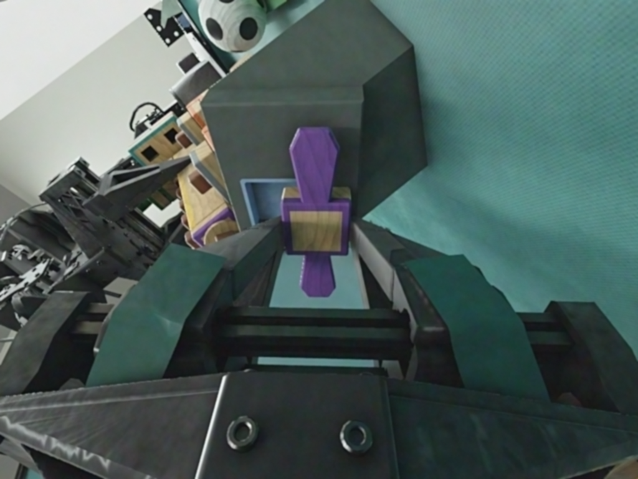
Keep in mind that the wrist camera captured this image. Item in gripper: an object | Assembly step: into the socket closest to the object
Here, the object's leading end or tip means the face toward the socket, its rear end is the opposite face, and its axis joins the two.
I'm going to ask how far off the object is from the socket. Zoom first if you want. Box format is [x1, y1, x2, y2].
[180, 50, 450, 320]
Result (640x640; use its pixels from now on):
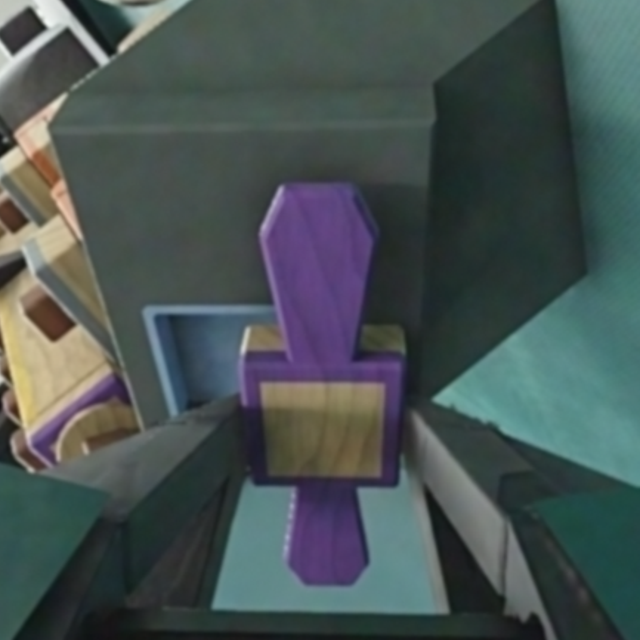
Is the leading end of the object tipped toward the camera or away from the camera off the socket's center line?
away
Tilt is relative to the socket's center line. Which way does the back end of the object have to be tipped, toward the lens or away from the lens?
Away from the lens
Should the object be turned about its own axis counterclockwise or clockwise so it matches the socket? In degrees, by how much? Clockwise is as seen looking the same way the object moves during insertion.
1° counterclockwise
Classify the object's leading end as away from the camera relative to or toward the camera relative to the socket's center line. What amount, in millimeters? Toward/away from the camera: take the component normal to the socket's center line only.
4.0 mm toward
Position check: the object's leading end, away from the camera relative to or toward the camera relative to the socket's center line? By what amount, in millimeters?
4.0 mm toward
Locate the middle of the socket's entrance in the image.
(244, 375)
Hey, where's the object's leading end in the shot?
(326, 386)
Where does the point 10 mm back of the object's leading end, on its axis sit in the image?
(324, 414)
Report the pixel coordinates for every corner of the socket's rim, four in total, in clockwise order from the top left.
(151, 313), (316, 312), (325, 429), (181, 428)
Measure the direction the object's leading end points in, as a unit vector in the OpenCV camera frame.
[0.03, -0.63, 0.77]
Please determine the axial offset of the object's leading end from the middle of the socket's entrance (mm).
4.4
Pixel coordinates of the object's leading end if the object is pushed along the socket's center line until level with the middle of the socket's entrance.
(327, 373)
